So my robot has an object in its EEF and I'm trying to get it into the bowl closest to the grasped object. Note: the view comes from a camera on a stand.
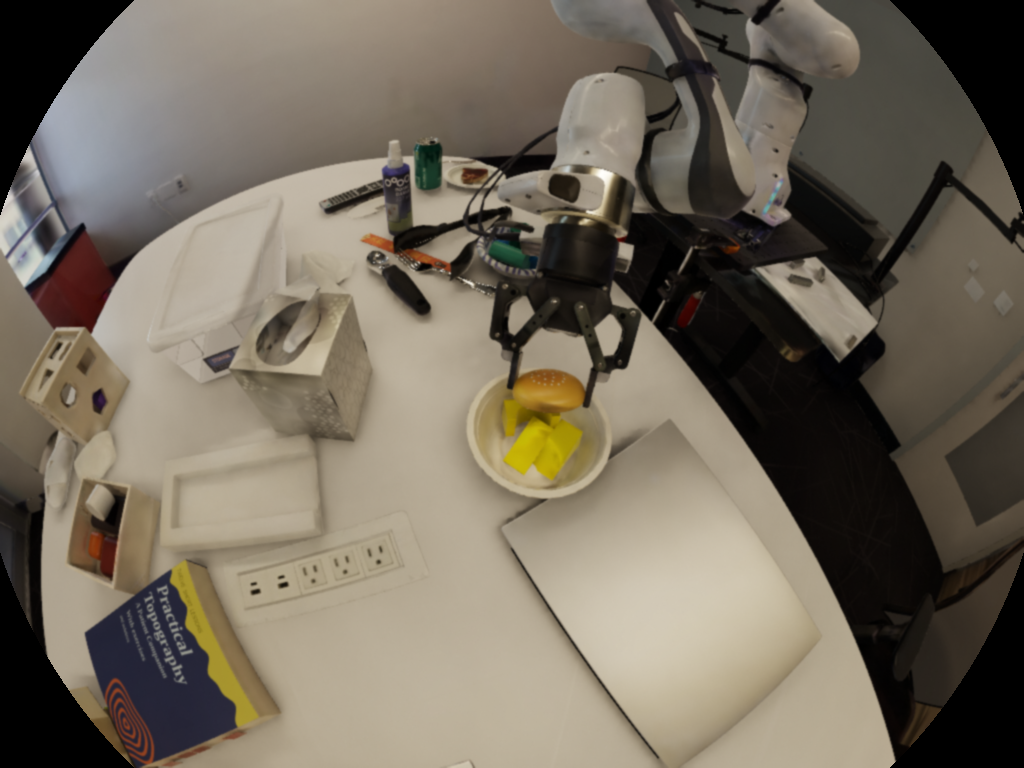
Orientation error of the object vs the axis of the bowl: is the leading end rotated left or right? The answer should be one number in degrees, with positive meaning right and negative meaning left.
13

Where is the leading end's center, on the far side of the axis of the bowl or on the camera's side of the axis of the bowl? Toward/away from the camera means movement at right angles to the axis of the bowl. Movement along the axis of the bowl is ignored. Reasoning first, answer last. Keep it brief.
Leading end at [548, 395], bowl at [541, 426]
Gap along the axis ≈ 27.3 mm
Pushed straight in, it lands at [543, 409]
Its miss has a component of 17.2 px away from the camera
Scale that way ≈ 0.81 px/mm
Offset = 17.2 / 0.81 = 21.2 mm
Answer: Far side

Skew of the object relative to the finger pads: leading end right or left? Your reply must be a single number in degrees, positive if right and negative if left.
7

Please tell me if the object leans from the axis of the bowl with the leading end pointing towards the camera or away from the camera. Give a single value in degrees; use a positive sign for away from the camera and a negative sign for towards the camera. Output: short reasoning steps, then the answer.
Leading end at [548, 395]
20 mm back along its center line: [550, 377]
If it were straight, that would be at [552, 383]
The difference has a component of 6.8 px away from the camera
At about 0.81 px/mm, that's 6.8 / 0.81 = 8.4 mm
Its back end leans asin(8.4 / 20) = 25° that way, so its leading end points towards the camera
Answer: -25
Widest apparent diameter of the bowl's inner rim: 133 px
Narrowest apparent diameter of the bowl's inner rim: 114 px
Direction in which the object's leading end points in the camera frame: [-0.02, 0.89, 0.45]
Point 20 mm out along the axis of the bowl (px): [544, 416]
